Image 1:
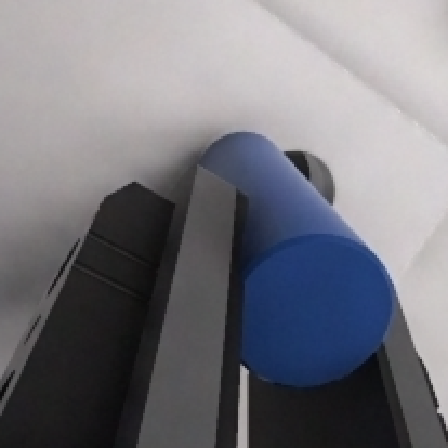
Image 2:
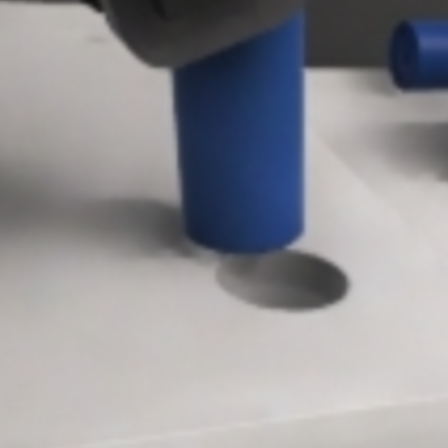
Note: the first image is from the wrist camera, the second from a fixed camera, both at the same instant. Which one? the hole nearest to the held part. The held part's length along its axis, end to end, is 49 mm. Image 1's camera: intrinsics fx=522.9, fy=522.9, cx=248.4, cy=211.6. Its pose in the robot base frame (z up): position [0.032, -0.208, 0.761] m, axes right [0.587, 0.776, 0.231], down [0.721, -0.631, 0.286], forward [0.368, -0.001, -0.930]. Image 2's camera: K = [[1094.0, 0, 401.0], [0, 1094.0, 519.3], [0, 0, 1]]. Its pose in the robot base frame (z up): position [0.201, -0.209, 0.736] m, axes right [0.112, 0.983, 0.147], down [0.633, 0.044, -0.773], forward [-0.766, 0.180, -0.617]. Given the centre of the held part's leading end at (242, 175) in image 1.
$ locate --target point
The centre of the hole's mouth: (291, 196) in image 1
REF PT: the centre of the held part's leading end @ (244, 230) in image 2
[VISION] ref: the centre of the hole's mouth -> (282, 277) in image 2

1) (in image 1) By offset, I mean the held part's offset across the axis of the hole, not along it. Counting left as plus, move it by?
-10 mm

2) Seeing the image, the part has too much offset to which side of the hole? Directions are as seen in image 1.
The left

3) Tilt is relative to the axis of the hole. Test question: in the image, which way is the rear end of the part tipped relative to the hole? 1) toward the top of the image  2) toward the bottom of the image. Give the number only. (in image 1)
2

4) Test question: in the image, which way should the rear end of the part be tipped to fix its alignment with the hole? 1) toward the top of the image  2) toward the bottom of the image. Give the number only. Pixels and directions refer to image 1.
1

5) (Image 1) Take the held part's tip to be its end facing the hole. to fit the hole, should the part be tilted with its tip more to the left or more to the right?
left

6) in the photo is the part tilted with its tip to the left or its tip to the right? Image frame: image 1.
right

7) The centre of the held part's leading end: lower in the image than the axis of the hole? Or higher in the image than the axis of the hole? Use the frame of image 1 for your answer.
Higher

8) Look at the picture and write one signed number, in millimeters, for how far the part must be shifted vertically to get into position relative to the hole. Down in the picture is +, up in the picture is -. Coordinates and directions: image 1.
+5 mm
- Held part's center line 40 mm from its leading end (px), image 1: (291, 274)
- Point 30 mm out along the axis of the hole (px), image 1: (359, 253)
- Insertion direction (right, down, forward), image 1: [-0.23, -0.29, 0.93]
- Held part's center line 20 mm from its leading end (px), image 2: (238, 77)
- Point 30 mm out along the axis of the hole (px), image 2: (303, 35)
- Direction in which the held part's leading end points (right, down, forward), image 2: [-0.05, 0.79, 0.62]
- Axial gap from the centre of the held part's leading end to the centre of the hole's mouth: 1 mm
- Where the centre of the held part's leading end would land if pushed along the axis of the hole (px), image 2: (243, 240)
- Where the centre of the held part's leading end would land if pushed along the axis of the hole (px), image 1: (240, 174)

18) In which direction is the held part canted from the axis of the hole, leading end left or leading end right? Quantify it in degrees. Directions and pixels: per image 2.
Right, 6°

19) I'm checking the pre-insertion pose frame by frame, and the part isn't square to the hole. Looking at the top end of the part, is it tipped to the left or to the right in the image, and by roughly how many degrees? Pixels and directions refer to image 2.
To the left, about 6°

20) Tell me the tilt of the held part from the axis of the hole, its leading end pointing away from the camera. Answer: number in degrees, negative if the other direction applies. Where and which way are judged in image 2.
-1
